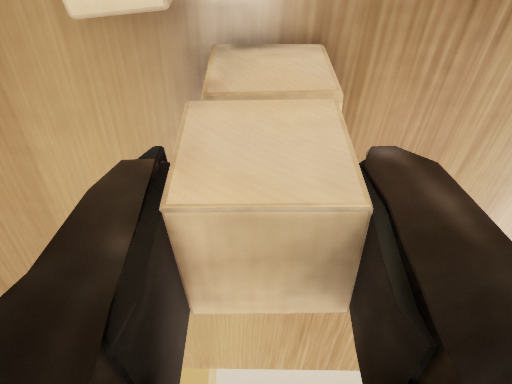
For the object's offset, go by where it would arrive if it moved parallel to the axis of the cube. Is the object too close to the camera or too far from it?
Too close
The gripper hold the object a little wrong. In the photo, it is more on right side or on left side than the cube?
Left side
